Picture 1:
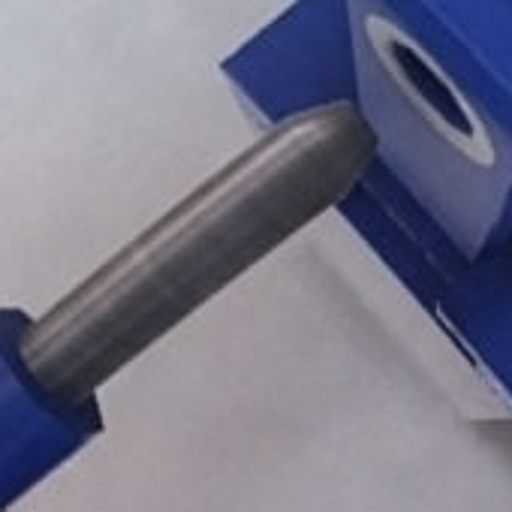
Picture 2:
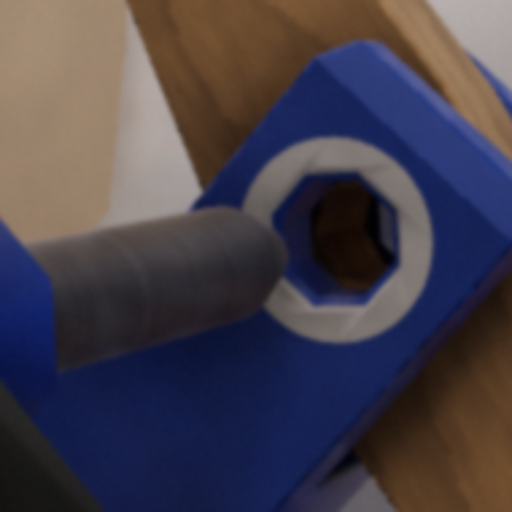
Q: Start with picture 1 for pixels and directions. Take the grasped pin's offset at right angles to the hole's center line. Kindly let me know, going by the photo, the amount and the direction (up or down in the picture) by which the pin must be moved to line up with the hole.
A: Down, 1 mm

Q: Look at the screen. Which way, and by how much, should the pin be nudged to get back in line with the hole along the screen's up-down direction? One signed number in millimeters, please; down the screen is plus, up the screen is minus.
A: +1 mm

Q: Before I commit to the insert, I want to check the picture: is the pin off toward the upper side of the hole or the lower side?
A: It's off toward the upper side in the picture.

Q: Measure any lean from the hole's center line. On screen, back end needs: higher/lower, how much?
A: Lower, 3°

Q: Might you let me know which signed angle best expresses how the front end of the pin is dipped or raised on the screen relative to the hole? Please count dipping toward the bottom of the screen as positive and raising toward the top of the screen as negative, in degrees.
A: +3°

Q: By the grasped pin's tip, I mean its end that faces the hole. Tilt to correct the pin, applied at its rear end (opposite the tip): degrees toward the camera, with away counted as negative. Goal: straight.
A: 7°

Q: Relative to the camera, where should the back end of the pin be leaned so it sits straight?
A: Toward the camera

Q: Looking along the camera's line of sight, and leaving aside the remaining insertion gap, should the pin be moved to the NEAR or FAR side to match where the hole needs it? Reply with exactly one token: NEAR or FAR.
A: NEAR
